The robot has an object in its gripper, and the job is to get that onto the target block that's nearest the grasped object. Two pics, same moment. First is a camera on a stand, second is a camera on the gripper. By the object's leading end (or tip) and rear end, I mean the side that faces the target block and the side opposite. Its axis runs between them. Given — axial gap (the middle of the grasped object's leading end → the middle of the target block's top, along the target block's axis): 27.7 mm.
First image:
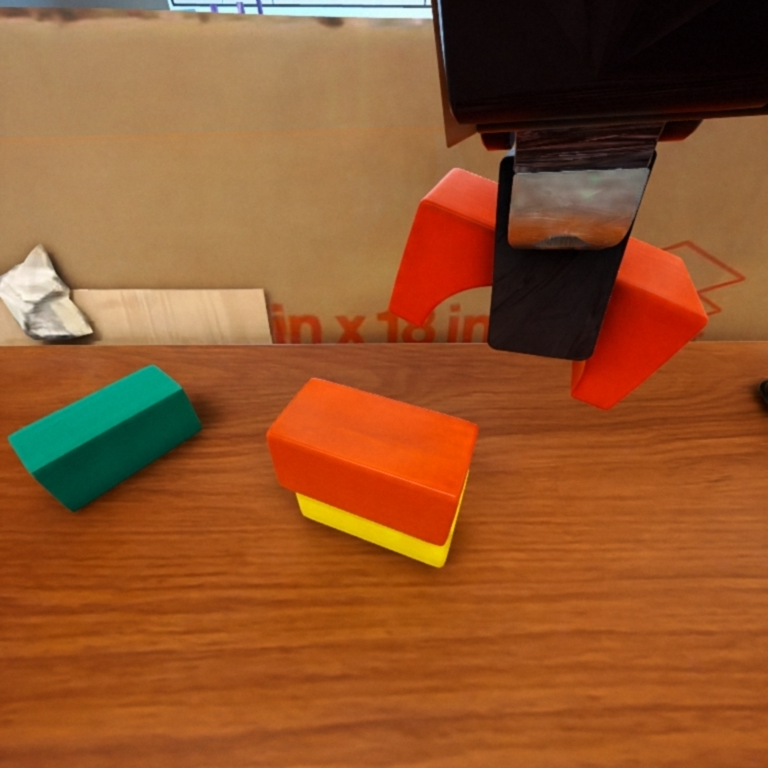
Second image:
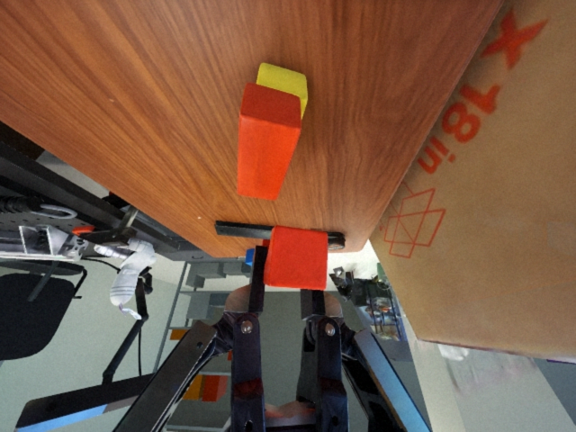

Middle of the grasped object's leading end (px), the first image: (501, 331)
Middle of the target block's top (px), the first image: (374, 427)
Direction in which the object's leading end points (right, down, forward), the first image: [-0.23, 0.64, 0.73]
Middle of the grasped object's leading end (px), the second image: (288, 237)
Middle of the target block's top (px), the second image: (262, 169)
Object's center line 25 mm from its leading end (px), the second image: (285, 276)
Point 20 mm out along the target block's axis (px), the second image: (259, 197)
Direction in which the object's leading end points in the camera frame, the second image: [0.08, -0.95, 0.29]
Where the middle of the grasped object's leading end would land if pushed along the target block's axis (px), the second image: (288, 202)
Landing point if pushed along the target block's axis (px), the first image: (482, 402)
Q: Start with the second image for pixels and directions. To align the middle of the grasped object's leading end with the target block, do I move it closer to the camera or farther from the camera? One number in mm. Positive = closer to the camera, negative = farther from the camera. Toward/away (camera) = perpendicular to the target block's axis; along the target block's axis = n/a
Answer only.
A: 32.1
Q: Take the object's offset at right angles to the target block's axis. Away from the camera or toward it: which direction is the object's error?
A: Away from the camera.
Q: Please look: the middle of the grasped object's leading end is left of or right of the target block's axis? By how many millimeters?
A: Right, 18.0 mm
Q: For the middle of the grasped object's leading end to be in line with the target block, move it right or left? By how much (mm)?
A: Left, 18.0 mm
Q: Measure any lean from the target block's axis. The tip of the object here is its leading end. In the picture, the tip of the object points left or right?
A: right
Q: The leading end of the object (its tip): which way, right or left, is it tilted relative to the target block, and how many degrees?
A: Right, 3°
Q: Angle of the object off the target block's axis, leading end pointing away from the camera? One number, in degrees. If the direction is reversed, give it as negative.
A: -14
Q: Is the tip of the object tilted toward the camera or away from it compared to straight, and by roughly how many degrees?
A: Toward the camera, 14°
